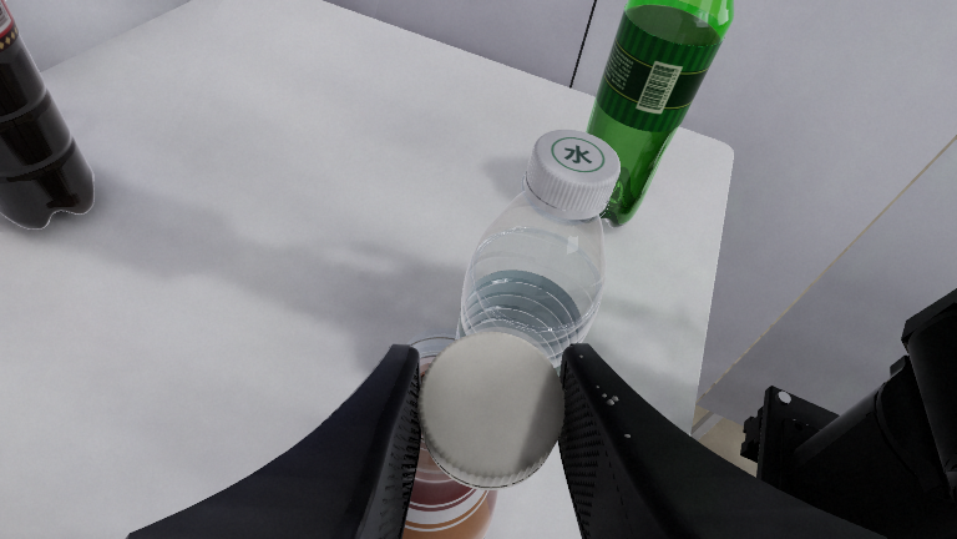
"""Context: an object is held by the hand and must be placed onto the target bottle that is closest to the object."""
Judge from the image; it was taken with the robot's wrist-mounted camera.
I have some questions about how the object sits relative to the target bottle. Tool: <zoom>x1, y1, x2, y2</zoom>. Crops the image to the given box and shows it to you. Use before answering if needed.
<zoom>340, 159, 720, 539</zoom>
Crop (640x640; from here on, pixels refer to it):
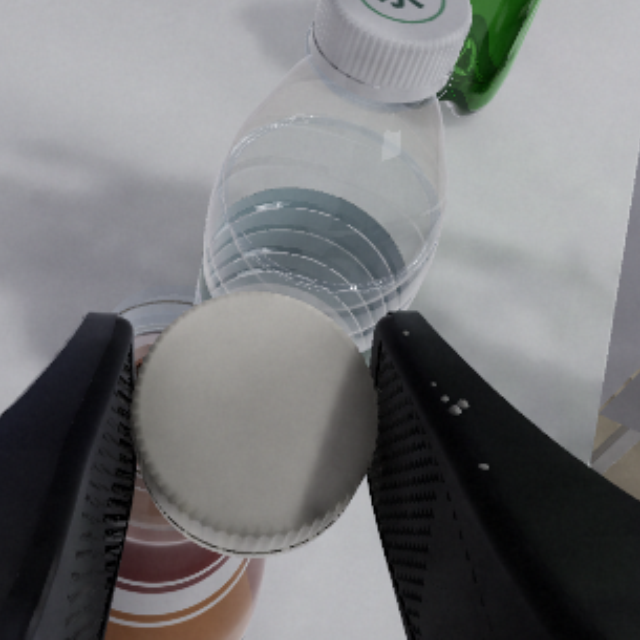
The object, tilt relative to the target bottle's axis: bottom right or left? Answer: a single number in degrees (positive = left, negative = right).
-4
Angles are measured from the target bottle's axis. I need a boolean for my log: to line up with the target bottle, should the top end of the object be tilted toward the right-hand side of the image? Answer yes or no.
yes
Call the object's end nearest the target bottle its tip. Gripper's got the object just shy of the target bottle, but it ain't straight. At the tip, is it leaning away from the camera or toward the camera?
Away
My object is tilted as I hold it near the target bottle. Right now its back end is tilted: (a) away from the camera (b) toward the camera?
b
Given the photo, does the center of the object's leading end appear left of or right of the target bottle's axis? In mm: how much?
Right, 13.4 mm
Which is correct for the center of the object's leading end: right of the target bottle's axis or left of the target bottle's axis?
Right
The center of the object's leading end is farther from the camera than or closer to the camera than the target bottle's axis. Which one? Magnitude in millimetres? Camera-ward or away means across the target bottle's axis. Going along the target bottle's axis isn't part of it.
Closer, 14.1 mm
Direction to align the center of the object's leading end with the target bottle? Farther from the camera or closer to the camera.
Farther
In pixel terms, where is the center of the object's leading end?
x=251, y=436
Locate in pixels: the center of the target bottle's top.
x=177, y=352
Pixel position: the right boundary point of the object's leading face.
x=363, y=462
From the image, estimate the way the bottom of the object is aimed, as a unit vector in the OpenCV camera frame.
[-0.01, 0.50, 0.87]
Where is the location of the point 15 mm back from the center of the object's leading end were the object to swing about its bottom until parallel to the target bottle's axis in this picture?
x=268, y=385
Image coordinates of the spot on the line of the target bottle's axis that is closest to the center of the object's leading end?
x=182, y=327
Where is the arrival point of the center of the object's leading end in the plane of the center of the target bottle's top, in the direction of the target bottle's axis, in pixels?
x=243, y=458
